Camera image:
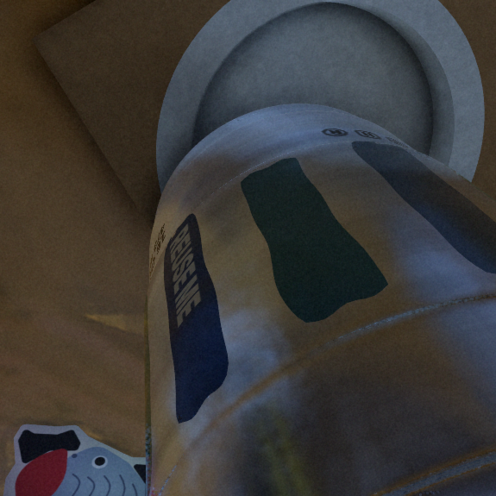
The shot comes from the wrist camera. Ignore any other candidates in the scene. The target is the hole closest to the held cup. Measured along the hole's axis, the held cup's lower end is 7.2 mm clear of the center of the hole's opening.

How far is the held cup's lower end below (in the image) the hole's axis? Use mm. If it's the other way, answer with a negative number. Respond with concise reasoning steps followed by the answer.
Leading end at [282, 226], hole at [326, 149]
Gap along the axis ≈ 7.2 mm
Pushed straight in, it lands at [273, 218]
Its miss has a component of 66.4 px toward the bottom of the picture
Scale that way ≈ 3.71 px/mm
Offset = 66.4 / 3.71 = 17.9 mm
=> 17.9
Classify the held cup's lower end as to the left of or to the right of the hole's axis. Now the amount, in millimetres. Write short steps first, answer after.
Leading end at [282, 226], hole at [326, 149]
Gap along the axis ≈ 7.2 mm
Pushed straight in, it lands at [273, 218]
Its miss has a component of 48.5 px left
Scale that way ≈ 3.66 px/mm
Offset = 48.5 / 3.66 = 13.3 mm
=> 13.3 mm left
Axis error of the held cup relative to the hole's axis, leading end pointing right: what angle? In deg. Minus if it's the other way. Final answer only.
2
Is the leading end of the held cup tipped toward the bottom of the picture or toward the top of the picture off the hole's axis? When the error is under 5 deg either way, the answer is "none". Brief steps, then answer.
Leading end at [282, 226]
50 mm back along its center line: [348, 360]
If it were straight, that would be at [366, 315]
The difference has a component of 46.5 px toward the bottom of the picture
At about 4.85 px/mm, that's 46.5 / 4.85 = 9.6 mm
Its back end leans asin(9.6 / 50) = 11° that way, so its leading end points toward the top of the picture
=> up
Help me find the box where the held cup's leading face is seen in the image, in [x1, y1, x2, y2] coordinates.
[153, 101, 406, 326]
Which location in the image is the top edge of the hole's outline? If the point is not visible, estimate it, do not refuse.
[337, 0]
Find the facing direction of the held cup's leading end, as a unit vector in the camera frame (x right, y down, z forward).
[-0.13, -0.53, 0.84]
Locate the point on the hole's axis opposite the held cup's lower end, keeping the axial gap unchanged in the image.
[337, 155]
